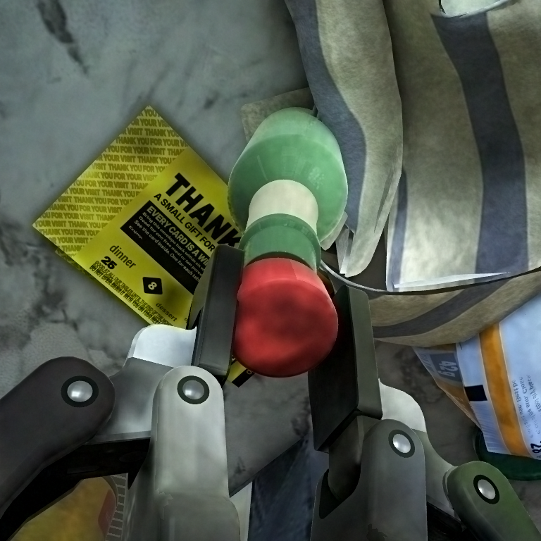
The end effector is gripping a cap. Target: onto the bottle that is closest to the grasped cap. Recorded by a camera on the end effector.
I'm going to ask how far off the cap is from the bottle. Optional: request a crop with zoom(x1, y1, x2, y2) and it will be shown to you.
zoom(180, 170, 370, 360)
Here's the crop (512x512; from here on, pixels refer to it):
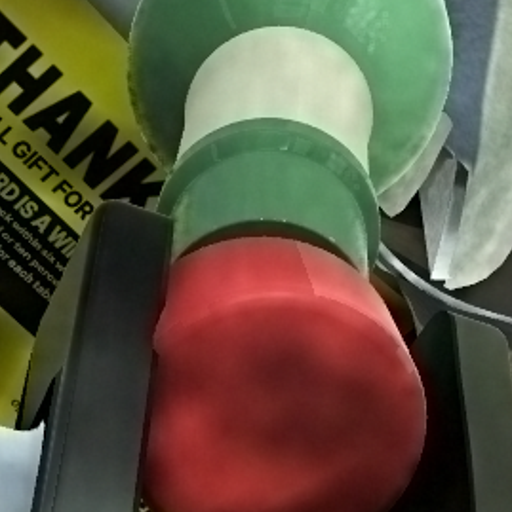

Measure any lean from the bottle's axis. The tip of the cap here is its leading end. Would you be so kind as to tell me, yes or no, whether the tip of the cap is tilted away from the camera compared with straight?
Yes

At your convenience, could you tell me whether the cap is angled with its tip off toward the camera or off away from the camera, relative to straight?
Away

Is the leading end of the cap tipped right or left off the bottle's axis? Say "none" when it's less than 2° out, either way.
left

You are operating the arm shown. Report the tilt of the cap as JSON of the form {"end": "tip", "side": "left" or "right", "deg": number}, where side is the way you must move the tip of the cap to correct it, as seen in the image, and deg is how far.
{"end": "tip", "side": "right", "deg": 6.6}

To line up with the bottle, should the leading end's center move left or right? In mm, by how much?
right, 0.3 mm

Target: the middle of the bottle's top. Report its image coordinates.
[263, 316]

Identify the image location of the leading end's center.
[258, 367]

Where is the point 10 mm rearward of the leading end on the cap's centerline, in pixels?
[270, 418]

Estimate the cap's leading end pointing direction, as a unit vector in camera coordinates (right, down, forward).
[-0.09, -0.37, 0.92]

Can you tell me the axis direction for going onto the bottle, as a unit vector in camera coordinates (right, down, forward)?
[0.02, -0.45, 0.89]

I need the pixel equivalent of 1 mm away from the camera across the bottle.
9.0

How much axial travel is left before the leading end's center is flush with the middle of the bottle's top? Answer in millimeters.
10.3 mm

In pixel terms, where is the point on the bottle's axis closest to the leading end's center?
[261, 370]
